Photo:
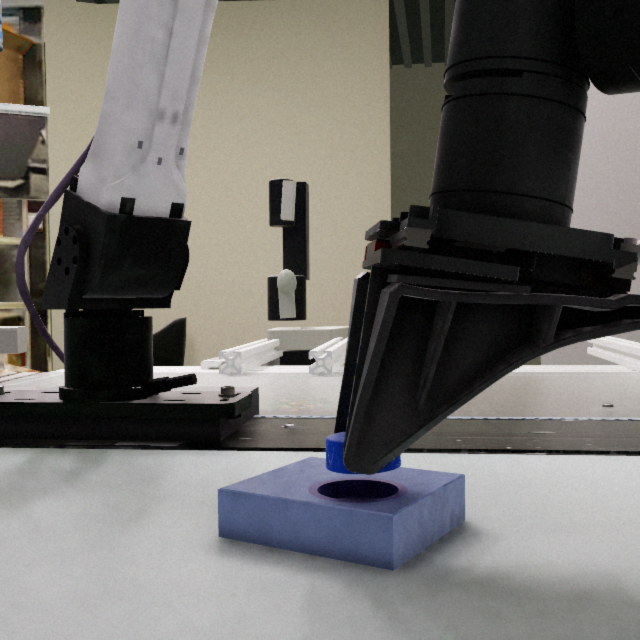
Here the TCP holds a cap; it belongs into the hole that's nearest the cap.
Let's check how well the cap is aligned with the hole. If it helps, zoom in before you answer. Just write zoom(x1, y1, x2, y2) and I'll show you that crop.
zoom(300, 400, 450, 550)
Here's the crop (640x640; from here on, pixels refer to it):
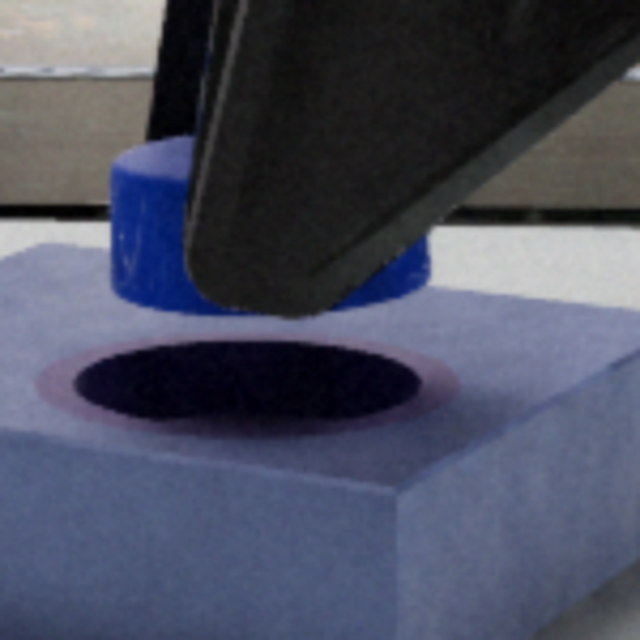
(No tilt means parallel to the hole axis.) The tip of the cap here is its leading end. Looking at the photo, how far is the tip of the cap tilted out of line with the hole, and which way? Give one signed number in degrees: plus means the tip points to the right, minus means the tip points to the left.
2°
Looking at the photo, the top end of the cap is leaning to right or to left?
left
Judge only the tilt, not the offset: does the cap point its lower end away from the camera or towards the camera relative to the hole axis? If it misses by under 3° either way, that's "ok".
ok
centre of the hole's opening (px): [247, 381]
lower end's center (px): [271, 280]
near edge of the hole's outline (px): [247, 427]
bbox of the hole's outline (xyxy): [73, 339, 421, 427]
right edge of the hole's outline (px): [421, 381]
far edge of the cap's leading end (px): [270, 247]
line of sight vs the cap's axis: 78°
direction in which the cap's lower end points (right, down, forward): [0.05, 1.00, 0.02]
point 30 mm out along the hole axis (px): [243, 69]
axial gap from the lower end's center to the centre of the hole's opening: 10 mm
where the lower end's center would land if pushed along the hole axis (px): [272, 381]
